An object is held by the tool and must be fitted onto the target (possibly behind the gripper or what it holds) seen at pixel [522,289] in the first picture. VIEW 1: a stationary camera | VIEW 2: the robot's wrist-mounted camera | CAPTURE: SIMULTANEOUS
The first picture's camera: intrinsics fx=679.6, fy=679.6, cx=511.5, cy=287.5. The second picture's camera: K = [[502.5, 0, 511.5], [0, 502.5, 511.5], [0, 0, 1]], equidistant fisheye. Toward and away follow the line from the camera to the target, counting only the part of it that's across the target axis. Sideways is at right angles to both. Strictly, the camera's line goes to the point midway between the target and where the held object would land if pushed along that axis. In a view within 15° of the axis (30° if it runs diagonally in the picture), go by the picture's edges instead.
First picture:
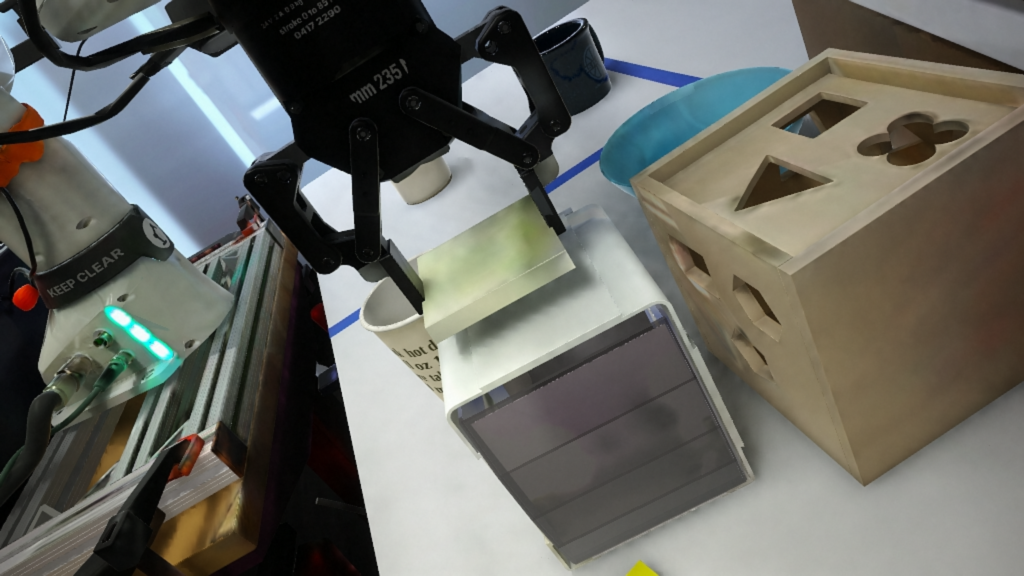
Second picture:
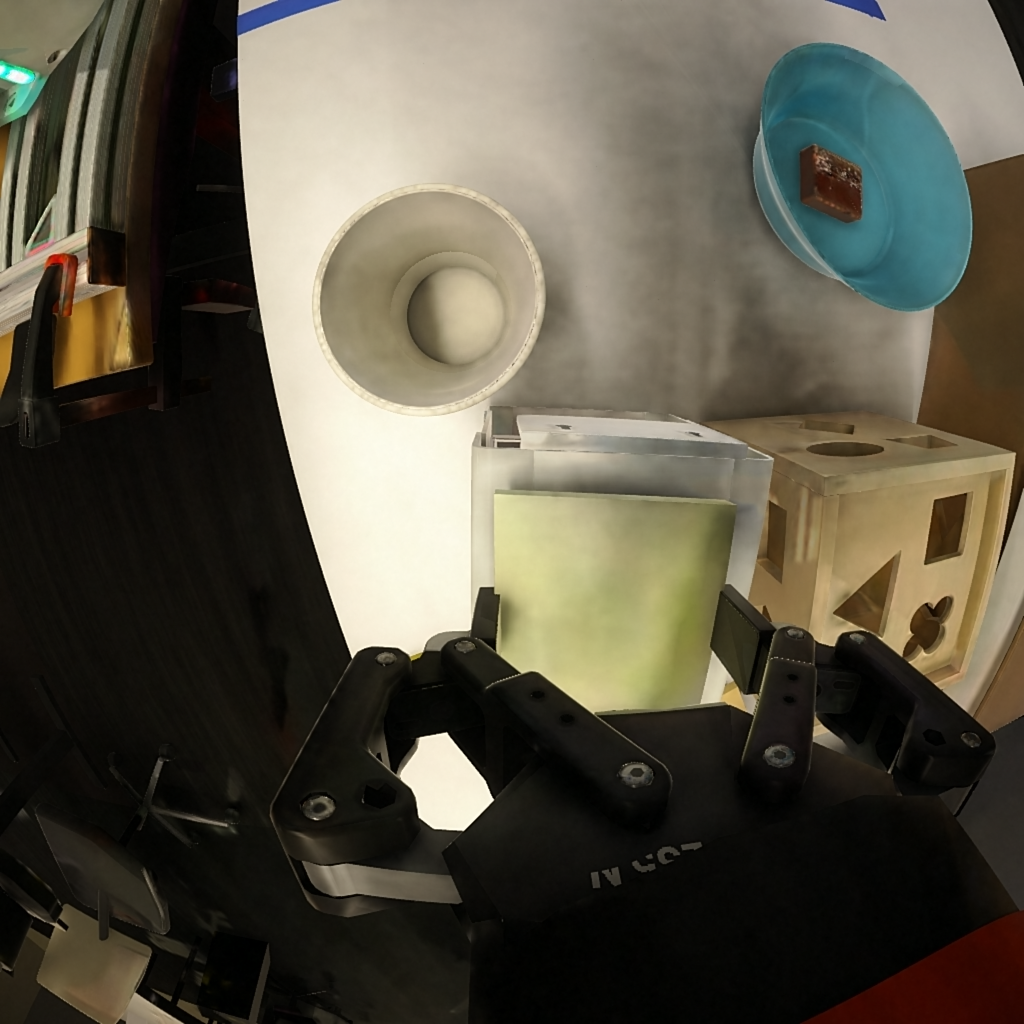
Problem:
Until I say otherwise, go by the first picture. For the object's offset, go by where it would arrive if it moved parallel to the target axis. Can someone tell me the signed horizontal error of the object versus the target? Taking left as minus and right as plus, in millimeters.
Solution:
-8 mm
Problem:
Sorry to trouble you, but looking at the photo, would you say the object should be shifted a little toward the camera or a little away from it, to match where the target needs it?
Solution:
toward
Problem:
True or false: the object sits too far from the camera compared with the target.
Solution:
True
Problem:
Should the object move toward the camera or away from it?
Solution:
toward
